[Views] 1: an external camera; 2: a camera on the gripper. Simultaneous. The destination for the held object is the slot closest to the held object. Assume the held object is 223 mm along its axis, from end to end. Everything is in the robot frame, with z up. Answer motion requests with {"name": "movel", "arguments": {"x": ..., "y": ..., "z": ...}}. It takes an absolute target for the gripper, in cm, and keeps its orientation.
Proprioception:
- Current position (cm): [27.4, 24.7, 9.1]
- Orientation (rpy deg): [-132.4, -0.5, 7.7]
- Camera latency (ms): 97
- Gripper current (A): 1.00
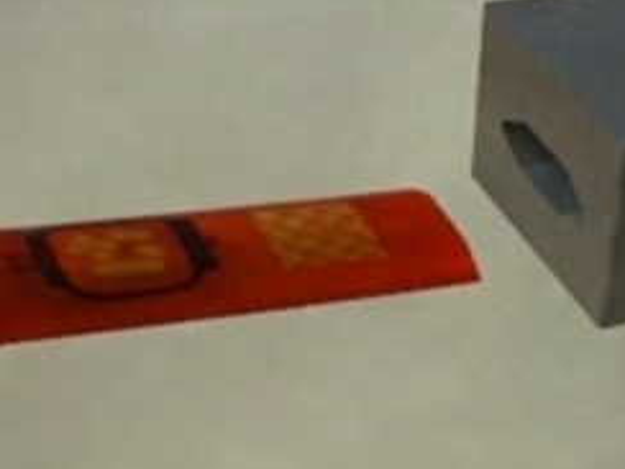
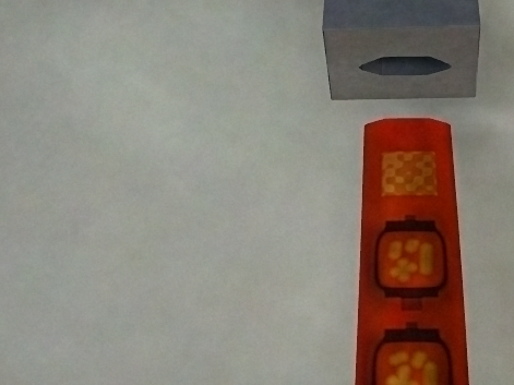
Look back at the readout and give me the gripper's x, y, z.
[27.4, 24.7, 9.1]

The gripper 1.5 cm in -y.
{"name": "movel", "arguments": {"x": 27.4, "y": 23.2, "z": 9.1}}

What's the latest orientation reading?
[-132.4, -0.5, 7.7]
